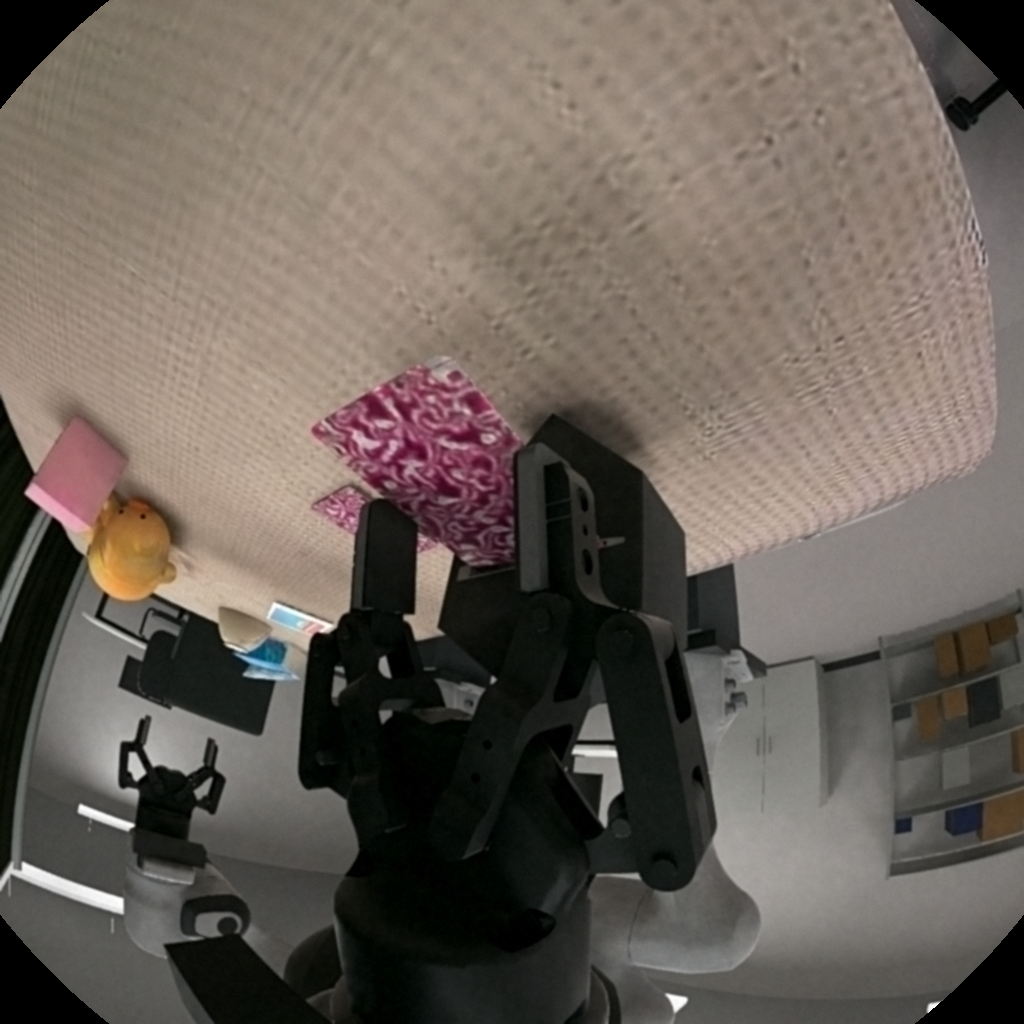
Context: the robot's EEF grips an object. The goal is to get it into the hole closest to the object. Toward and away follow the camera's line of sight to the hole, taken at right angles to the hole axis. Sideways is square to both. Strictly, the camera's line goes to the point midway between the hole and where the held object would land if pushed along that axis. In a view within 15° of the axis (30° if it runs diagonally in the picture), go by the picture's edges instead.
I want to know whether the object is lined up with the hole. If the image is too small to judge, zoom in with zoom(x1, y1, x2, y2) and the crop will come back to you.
zoom(250, 200, 730, 680)
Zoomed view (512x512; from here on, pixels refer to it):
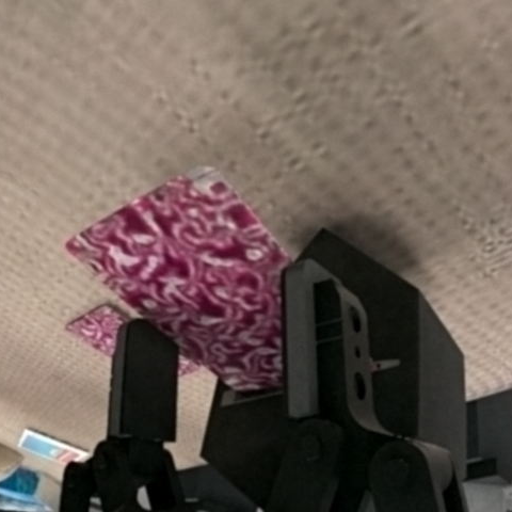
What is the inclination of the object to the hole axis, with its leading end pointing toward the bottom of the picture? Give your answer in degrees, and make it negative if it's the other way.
5
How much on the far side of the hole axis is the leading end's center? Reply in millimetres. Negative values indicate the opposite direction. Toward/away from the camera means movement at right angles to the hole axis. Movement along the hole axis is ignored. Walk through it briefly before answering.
Leading end at (303, 382), hole at (300, 379)
Gap along the axis ≈ 1.8 mm
Pushed straight in, it lands at (306, 384)
Its miss has a component of 7.3 px nearer to the camera
Scale that way ≈ 1.98 px/mm
Offset = 7.3 / 1.98 = 3.7 mm
=> -3.7
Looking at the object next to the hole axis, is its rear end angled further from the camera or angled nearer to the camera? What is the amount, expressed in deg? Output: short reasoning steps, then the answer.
If it were straight, the object would be seen about 45° from end-on
It's seen about 44° from end-on
Its rear end leans 45 - 44 = 1° nearer to the camera, so its leading end points further from the camera
=> 1 degree nearer
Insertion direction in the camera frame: [0.60, 0.49, 0.63]
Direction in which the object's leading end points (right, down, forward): [0.54, 0.55, 0.64]
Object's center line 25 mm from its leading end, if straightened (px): (258, 348)
